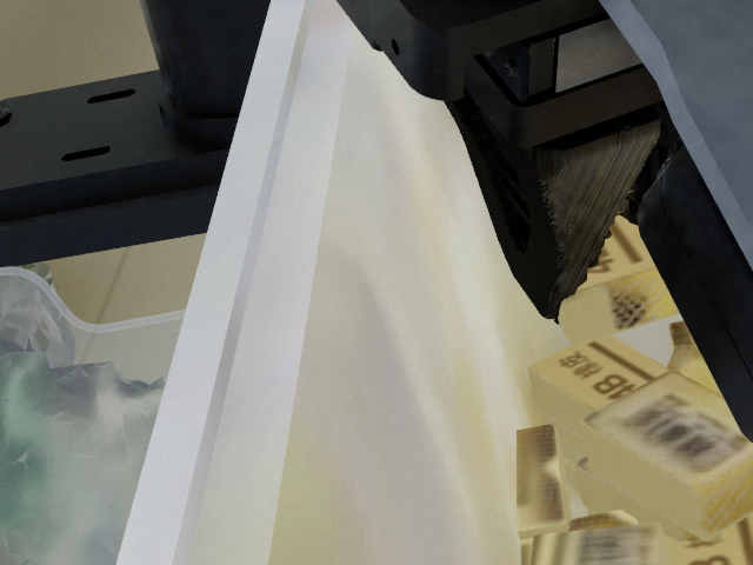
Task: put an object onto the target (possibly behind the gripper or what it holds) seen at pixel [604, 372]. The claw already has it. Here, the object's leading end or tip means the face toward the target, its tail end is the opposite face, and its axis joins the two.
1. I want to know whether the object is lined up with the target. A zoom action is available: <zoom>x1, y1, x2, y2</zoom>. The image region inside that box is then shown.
<zoom>420, 190, 750, 520</zoom>
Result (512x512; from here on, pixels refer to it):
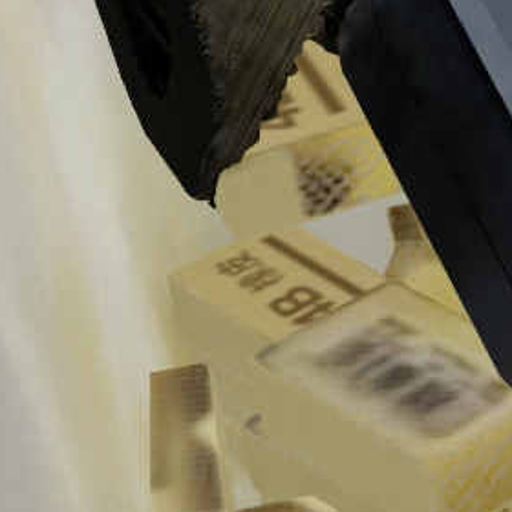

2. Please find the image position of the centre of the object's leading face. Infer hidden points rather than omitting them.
x=281, y=158

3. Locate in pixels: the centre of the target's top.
x=287, y=282

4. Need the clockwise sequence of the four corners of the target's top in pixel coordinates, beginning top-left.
x=161, y=274, x=282, y=211, x=418, y=291, x=292, y=359

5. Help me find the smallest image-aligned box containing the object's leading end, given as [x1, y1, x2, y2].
[161, 75, 410, 248]

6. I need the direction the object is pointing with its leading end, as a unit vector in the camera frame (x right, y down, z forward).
[0.23, 0.85, 0.48]

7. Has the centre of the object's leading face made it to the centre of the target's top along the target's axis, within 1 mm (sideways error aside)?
No

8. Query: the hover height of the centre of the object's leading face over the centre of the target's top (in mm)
15.5 mm

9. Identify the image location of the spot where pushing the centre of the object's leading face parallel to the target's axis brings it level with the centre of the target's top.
x=303, y=266

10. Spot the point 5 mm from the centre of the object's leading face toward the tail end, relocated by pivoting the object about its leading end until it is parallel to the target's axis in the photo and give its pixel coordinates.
x=274, y=122

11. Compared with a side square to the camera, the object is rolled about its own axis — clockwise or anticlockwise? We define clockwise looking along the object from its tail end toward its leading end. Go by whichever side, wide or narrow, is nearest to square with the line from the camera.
Anticlockwise

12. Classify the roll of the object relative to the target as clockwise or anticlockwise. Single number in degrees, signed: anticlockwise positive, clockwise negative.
-18.2

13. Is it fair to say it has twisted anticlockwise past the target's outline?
No

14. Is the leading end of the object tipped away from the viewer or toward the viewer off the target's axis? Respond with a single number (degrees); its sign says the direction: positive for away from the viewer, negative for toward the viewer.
+0.8

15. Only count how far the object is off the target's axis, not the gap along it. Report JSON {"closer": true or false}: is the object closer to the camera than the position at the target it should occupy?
{"closer": false}

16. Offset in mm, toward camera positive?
-2.9 mm

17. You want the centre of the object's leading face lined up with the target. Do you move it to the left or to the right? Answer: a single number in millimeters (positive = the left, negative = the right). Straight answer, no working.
+2.3

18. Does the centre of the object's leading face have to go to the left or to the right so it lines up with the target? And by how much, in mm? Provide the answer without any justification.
Left, 2.3 mm

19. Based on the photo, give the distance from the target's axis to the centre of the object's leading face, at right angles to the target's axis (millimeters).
3.7 mm
